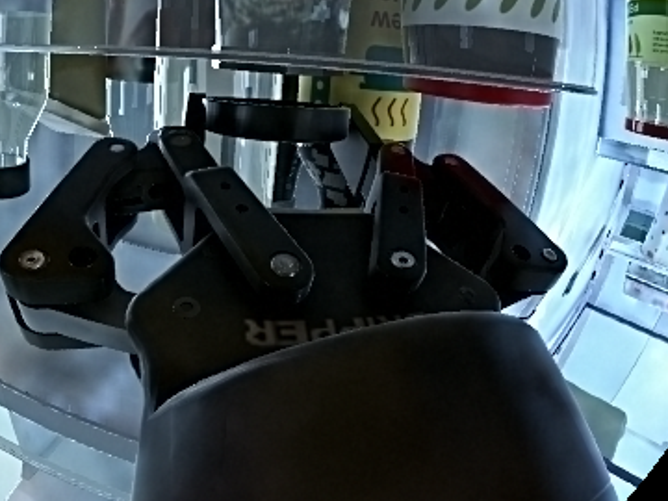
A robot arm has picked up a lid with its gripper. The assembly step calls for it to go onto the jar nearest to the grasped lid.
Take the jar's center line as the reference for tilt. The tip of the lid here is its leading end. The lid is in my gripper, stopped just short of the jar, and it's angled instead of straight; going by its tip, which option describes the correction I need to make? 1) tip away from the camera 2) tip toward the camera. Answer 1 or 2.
2
